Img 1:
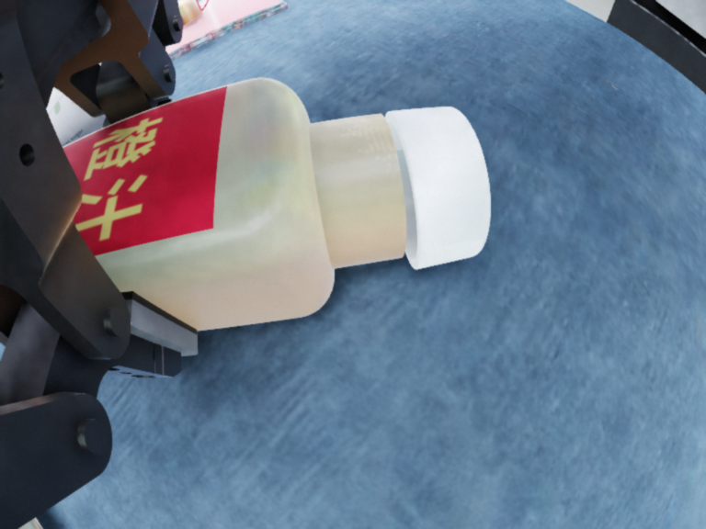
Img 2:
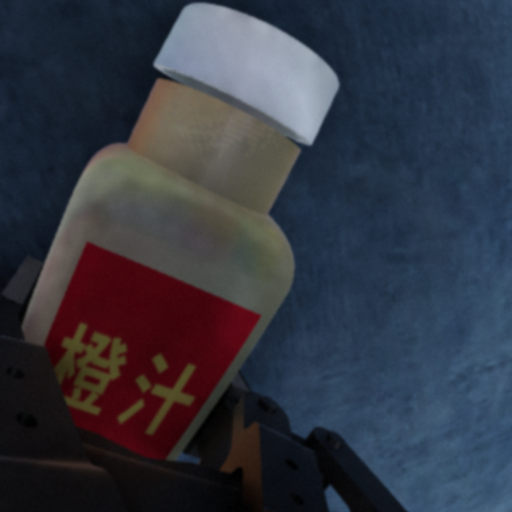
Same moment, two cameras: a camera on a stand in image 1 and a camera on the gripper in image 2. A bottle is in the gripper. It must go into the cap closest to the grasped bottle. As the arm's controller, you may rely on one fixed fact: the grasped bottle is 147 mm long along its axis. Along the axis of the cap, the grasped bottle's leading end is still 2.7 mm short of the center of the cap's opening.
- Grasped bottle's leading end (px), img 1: (389, 185)
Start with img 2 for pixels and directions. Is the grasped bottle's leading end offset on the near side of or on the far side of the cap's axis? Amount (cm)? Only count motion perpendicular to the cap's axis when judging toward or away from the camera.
Near side, 0.26 cm
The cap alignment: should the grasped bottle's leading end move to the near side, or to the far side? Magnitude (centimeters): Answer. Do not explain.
Far side, 0.26 cm
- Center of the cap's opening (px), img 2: (232, 103)
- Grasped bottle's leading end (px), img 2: (229, 114)
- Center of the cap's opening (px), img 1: (399, 190)
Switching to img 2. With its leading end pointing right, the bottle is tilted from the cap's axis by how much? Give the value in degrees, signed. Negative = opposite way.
-1
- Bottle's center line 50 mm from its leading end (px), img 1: (192, 221)
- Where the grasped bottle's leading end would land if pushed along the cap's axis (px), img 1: (399, 184)
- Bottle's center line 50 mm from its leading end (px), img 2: (135, 302)
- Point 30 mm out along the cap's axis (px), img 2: (175, 216)
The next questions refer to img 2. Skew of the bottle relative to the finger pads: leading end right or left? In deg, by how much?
Left, 1°
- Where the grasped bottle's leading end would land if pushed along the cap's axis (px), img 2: (234, 103)
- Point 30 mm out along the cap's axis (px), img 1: (281, 213)
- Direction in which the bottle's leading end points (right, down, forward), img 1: [0.99, -0.16, 0.01]
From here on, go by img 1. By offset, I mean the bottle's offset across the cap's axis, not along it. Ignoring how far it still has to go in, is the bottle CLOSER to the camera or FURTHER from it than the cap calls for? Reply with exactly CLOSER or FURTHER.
CLOSER
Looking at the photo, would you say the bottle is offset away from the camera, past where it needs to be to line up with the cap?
No
